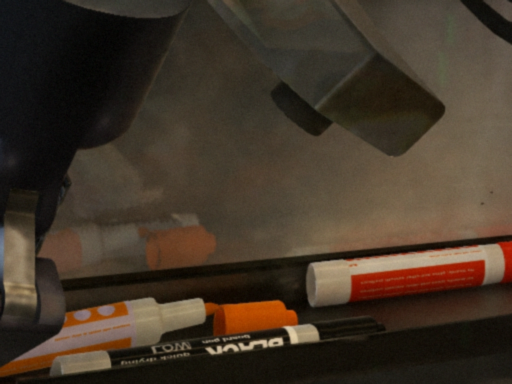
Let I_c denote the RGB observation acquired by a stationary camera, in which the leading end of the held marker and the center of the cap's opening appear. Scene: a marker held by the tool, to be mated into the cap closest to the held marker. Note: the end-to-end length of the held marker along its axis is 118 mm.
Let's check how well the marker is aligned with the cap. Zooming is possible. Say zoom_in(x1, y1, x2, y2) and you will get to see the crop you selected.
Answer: zoom_in(130, 230, 260, 360)
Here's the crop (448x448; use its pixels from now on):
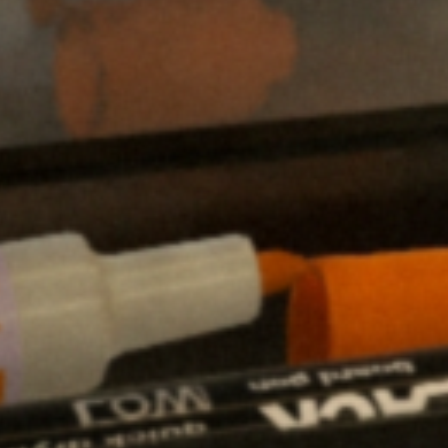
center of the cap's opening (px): (310, 340)
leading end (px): (305, 266)
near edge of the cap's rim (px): (329, 340)
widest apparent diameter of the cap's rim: 128 px
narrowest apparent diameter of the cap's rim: 37 px
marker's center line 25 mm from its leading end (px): (82, 297)
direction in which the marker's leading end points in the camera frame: [0.94, -0.10, 0.32]
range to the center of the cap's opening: 43.1 cm
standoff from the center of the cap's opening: 1.8 mm
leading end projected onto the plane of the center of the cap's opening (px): (321, 265)
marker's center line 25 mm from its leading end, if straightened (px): (81, 271)
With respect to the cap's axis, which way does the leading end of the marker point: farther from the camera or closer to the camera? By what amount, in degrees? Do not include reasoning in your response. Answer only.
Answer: closer, 1°
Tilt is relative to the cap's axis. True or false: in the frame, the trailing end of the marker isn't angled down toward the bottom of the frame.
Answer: False
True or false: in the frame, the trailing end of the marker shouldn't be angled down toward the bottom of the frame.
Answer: True
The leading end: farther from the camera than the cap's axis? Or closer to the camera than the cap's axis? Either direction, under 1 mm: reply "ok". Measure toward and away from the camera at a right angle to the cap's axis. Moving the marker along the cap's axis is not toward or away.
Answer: closer
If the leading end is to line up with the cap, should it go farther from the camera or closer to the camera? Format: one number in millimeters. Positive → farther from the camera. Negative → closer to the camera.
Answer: +4.7
